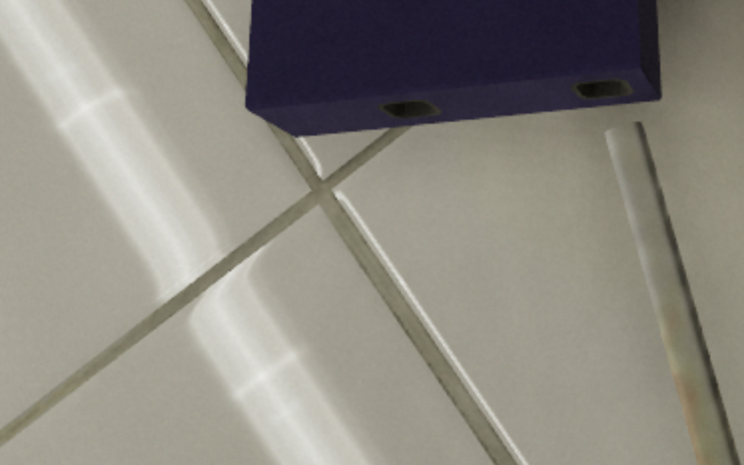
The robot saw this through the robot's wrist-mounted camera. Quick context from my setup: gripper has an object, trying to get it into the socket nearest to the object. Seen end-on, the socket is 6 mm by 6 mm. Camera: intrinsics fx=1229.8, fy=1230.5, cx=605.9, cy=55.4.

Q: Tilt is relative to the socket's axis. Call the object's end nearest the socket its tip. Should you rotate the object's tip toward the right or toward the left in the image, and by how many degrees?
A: Toward the right, 12.6°
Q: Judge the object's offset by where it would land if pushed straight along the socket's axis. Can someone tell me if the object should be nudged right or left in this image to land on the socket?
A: It should be nudged left.
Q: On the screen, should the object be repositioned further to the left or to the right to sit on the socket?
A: It should be repositioned further to the left.
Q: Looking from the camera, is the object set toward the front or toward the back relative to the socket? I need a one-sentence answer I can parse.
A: It is set toward the back.
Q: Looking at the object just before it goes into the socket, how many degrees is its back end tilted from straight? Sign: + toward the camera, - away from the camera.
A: +5.4°
